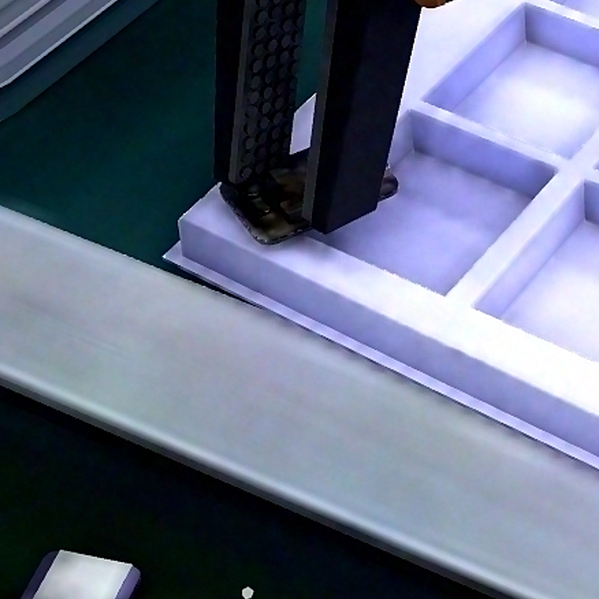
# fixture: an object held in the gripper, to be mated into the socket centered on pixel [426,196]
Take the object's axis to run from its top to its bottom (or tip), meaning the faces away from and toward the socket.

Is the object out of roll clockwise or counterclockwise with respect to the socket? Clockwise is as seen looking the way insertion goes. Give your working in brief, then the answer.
Across its bottom, its midline runs from (238,218) to (379,161)
Matched to the socket, that would run from (261,235) to (355,145)
So it's rolled about 26° clockwise
So: clockwise
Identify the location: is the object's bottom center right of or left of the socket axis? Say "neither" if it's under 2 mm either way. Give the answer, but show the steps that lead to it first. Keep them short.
Bottom at (310,189), socket at (426,196)
Gap along the axis ≈ 2.1 mm
Pushed straight in, it lands at (311,195)
Its miss has a component of 114.7 px left
Scale that way ≈ 3.97 px/mm
Offset = 114.7 / 3.97 = 28.9 mm
So: left
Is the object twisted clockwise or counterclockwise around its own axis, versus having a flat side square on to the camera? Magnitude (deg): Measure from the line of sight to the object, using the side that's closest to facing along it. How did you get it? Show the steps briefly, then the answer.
Across its bottom, its midline runs from (238,218) to (379,161)
Square to the camera, that would run from (229,198) to (388,181)
So it's rolled about 23° counterclockwise
So: 23 degrees counterclockwise
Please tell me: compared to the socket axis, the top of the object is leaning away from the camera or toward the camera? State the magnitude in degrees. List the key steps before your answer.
If it were straight, the object would be seen about 49° from end-on
It's seen about 48° from end-on
Its top leans 49 - 48 = 1° toward the camera, so its bottom points away from the camera
So: 1 degree toward
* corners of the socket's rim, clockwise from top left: (284,225), (409,108), (560,168), (445,295)
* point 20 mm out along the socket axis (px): (422,135)
